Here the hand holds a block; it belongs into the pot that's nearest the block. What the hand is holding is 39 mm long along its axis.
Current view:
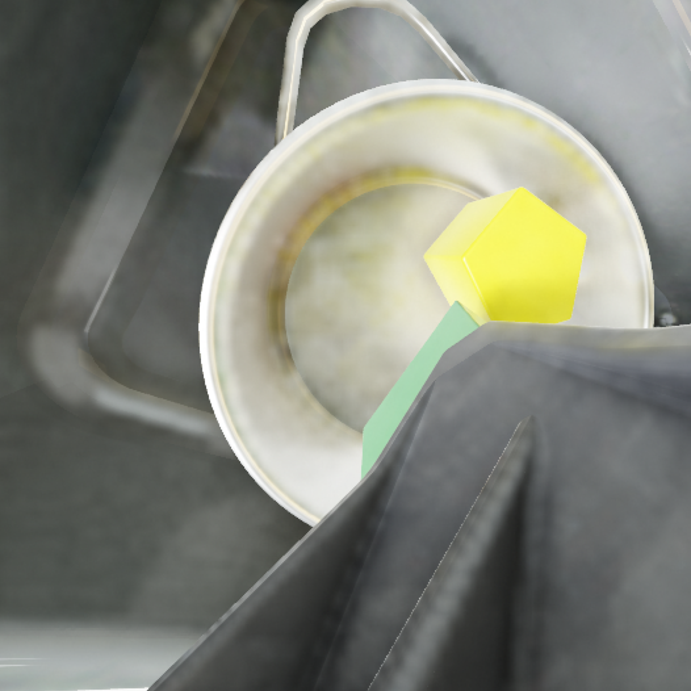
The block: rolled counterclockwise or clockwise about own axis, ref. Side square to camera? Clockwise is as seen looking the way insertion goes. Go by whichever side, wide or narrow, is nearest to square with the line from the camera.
counterclockwise

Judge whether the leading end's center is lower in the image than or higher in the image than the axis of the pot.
lower

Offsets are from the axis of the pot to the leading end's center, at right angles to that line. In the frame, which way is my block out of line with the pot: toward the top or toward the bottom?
bottom

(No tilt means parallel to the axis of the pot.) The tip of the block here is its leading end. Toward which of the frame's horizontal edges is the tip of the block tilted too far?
Toward the top edge

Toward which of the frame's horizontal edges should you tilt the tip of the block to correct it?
Toward the bottom edge

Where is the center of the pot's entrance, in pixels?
(486, 363)

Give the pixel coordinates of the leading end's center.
(452, 391)

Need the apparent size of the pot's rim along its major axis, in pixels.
457

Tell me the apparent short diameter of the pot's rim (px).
423

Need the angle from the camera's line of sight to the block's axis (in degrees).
27

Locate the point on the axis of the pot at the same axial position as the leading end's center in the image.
(493, 367)

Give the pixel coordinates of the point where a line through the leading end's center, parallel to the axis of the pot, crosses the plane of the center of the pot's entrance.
(446, 386)
